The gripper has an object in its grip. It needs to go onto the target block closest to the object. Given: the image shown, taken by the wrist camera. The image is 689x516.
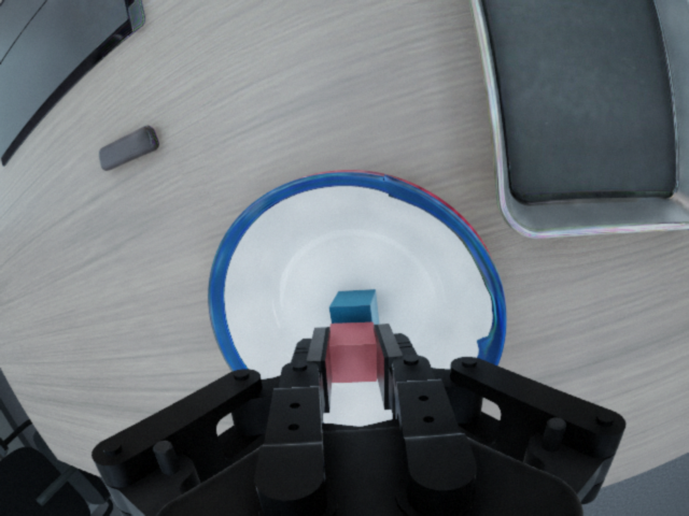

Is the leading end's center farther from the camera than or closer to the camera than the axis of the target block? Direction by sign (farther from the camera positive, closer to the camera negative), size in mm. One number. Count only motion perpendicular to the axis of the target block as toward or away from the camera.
+6
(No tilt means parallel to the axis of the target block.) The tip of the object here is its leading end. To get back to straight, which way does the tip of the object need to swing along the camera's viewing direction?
Toward the camera
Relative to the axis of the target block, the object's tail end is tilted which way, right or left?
Right
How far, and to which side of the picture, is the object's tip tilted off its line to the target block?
11° to the left
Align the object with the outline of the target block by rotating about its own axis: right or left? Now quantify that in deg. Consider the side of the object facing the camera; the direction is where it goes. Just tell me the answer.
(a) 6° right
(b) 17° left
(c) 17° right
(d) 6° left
d
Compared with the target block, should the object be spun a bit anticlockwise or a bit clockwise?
anticlockwise
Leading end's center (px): (352, 340)
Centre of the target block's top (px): (351, 325)
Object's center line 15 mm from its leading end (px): (353, 357)
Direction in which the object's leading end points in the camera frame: [-0.01, -0.29, 0.96]
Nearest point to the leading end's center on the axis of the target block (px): (350, 329)
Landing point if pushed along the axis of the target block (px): (353, 336)
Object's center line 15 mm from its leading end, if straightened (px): (346, 357)
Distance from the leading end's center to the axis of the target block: 6 mm
